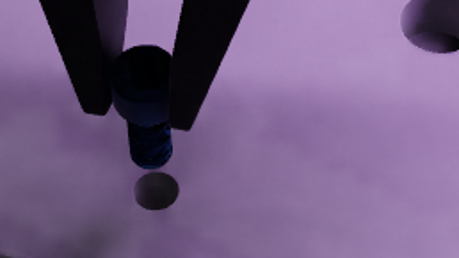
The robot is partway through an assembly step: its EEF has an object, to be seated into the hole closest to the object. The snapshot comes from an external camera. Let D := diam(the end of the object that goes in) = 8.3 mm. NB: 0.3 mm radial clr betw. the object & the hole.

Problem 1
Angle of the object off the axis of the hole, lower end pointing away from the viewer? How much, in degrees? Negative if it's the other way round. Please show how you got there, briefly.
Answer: If it were straight, the object would be seen about 35° from end-on
It's seen about 30° from end-on
Its top leans 35 - 30 = 5° toward the viewer, so its lower end points away from the viewer
=> 5

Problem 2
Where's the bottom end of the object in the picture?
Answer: (151, 152)

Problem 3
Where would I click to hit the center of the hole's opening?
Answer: (155, 190)

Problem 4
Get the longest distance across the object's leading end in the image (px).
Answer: 42 px

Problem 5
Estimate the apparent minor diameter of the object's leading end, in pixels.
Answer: 37 px

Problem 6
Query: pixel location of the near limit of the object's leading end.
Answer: (153, 171)

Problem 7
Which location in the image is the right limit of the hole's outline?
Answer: (178, 188)

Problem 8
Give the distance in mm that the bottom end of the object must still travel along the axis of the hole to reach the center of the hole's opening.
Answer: 13.3 mm

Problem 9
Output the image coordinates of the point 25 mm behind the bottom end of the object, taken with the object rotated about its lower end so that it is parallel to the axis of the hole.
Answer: (143, 73)

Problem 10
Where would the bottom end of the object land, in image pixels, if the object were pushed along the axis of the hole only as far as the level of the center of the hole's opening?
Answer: (155, 190)
